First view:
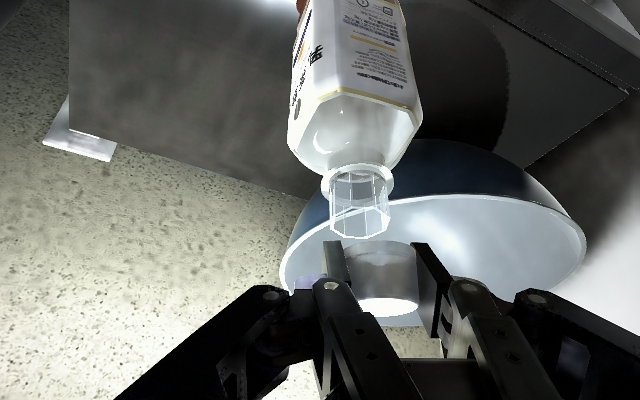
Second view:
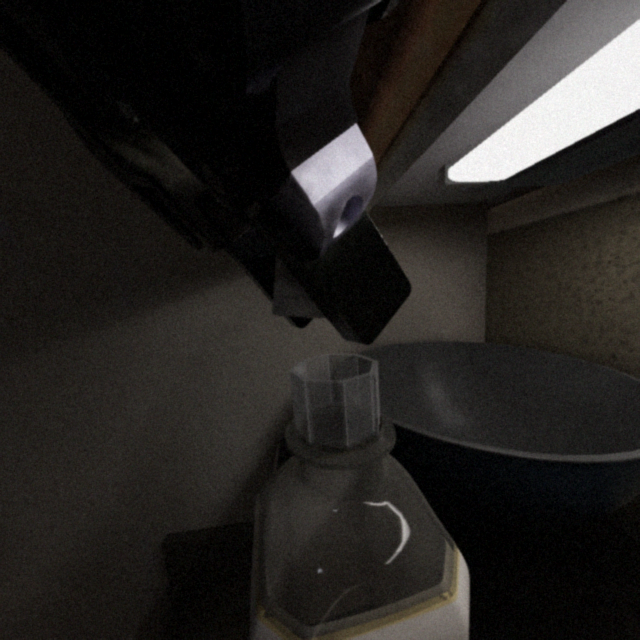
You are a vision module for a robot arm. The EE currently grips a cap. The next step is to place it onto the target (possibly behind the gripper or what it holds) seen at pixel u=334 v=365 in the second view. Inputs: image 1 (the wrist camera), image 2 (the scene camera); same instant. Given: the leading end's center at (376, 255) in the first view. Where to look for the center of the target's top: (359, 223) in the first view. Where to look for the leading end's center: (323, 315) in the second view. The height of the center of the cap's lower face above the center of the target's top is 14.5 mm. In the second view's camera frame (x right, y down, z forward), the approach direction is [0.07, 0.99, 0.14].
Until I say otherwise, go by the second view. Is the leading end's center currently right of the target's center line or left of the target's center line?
Left
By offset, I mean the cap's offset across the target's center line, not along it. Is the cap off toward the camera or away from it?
away
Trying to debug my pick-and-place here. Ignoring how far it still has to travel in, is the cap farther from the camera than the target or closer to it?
Farther
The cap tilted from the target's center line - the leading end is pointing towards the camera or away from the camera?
Towards
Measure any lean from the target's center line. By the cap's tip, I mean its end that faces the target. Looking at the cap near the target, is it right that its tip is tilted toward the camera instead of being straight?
Yes
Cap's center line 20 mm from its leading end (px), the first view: (379, 304)
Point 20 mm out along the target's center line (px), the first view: (362, 266)
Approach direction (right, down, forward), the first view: [0.00, -0.81, 0.58]
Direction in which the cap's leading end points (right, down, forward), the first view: [0.00, -0.87, 0.49]
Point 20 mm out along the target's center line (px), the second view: (330, 298)
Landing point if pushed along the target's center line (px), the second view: (326, 359)
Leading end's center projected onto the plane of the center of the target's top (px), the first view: (373, 225)
